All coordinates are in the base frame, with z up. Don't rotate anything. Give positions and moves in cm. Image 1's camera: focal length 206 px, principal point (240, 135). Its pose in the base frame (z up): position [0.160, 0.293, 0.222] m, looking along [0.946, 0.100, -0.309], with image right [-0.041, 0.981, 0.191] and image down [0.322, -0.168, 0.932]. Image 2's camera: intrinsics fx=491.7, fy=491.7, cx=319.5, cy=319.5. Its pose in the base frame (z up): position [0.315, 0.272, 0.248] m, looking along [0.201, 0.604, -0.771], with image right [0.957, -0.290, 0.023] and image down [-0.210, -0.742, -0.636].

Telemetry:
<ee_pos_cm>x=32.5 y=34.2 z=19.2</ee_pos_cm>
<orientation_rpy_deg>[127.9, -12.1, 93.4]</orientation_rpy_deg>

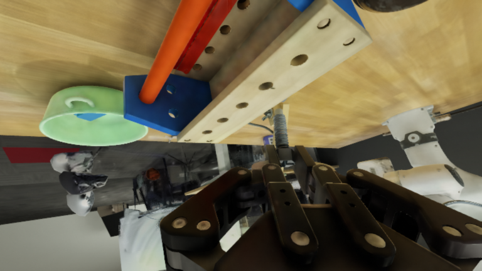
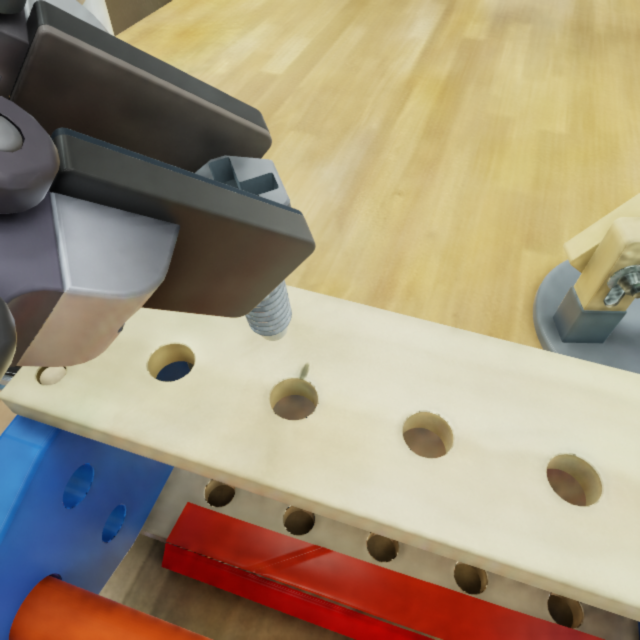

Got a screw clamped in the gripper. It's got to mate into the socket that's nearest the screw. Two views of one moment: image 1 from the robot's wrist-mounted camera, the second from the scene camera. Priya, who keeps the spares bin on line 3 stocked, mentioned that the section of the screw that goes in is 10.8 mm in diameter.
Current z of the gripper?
19.2 cm

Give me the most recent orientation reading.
[127.9, -12.1, 93.4]

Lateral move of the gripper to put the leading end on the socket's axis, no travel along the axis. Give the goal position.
x=32.9 y=33.7 z=19.2

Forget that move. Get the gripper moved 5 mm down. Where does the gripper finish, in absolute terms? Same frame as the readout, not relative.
x=32.5 y=34.2 z=18.7
